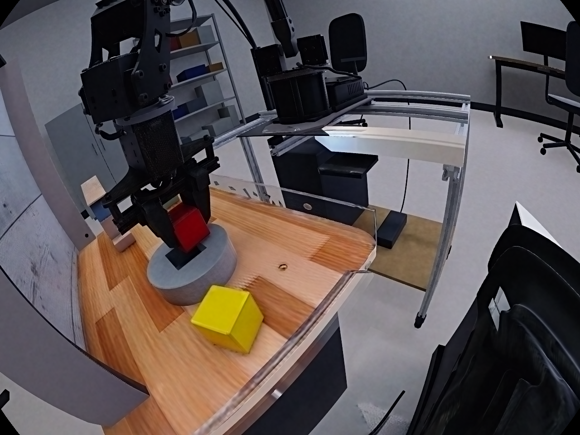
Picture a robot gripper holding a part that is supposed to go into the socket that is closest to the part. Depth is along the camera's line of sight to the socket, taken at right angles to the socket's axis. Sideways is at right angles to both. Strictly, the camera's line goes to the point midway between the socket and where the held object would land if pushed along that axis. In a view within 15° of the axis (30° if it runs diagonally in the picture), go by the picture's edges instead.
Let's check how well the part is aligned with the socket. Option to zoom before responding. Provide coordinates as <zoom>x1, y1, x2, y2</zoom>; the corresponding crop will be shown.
<zoom>150, 190, 250, 290</zoom>
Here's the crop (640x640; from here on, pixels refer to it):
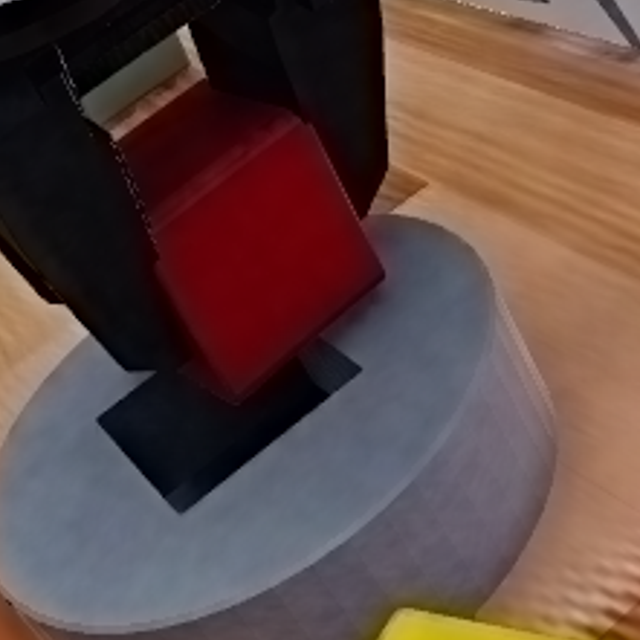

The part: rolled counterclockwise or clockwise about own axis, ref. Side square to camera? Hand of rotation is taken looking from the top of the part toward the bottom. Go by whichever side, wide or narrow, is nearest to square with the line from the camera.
Counterclockwise

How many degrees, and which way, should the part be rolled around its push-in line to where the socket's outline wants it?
6.0° clockwise.

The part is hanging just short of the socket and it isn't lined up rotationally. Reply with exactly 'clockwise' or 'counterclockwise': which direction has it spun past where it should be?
counterclockwise

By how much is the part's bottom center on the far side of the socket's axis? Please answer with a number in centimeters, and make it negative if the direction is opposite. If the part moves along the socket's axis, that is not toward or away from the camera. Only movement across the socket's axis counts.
1.05

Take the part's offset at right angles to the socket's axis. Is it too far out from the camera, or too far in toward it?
Too far out from the camera, 10.5 mm.

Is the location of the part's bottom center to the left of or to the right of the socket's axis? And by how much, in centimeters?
1.06 cm right

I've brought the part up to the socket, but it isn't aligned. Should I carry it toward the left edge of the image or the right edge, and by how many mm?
The left edge, 10.6 mm
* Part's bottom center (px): [262, 316]
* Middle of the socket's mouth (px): [222, 396]
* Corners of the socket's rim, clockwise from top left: [94, 419], [260, 293], [364, 369], [180, 516]
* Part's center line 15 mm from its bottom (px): [214, 231]
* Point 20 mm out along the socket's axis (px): [151, 281]
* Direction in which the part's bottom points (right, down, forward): [0.23, 0.80, 0.55]
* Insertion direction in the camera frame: [0.23, 0.80, 0.56]
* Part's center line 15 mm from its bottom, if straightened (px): [213, 232]
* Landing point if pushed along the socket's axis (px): [265, 322]
